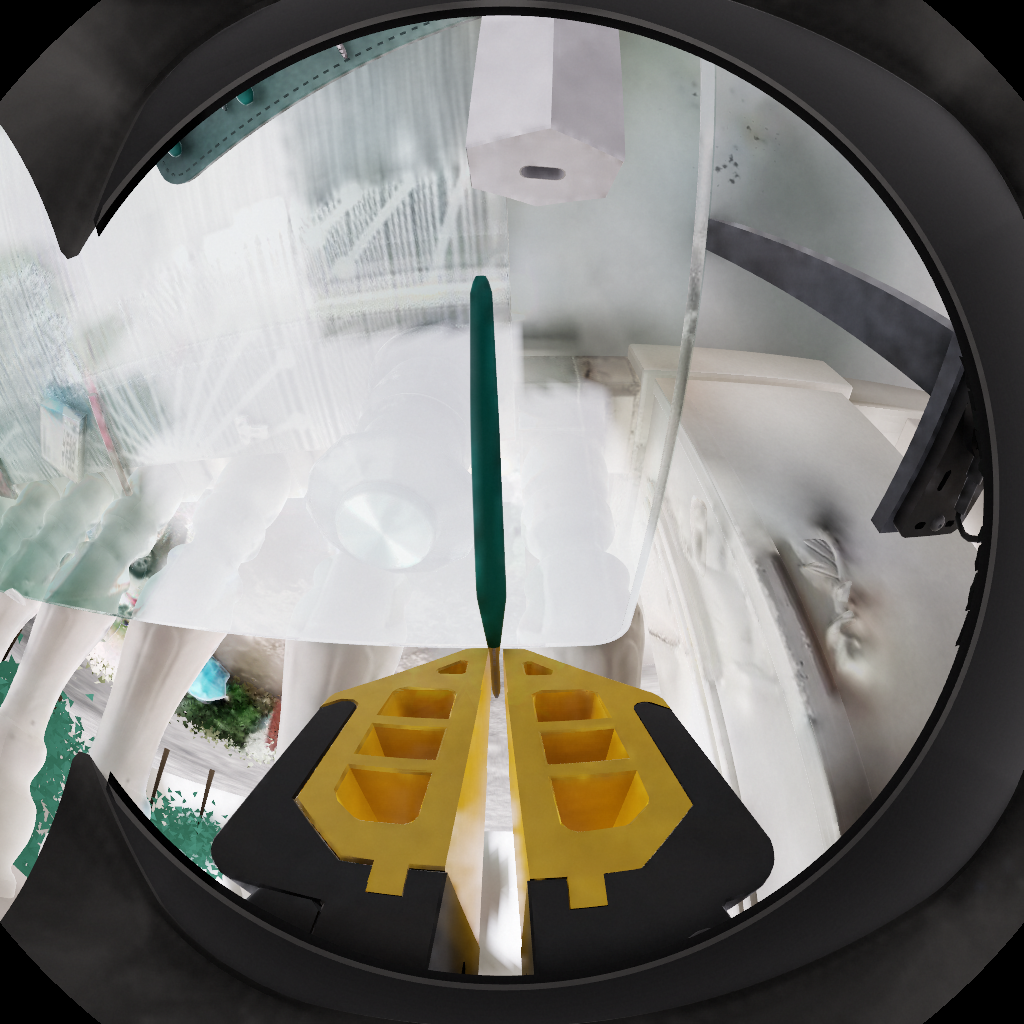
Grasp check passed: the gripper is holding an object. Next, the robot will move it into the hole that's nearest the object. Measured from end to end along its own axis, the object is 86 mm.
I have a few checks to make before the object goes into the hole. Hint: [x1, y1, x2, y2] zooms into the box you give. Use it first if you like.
[280, 90, 690, 500]
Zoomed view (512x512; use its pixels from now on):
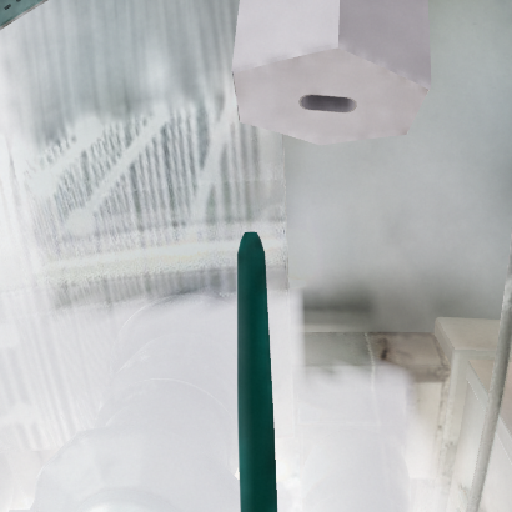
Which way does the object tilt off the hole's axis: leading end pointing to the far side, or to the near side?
near side
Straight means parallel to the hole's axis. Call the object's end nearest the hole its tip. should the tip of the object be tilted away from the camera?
yes
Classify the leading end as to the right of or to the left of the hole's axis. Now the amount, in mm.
9.2 mm left
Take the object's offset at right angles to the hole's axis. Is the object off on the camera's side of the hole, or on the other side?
the other side
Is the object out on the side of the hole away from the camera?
Yes
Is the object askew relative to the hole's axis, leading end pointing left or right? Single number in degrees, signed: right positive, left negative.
-4
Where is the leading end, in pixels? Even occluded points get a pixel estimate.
(250, 232)
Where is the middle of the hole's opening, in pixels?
(327, 103)
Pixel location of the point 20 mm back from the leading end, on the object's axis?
(254, 377)
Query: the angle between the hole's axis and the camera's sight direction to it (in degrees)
60
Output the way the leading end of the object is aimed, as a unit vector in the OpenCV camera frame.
[-0.03, -0.94, -0.33]
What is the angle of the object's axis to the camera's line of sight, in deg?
79
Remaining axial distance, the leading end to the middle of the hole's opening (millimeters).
18.5 mm
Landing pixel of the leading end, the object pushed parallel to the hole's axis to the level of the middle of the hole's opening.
(258, 115)
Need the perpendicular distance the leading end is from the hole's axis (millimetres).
10.4
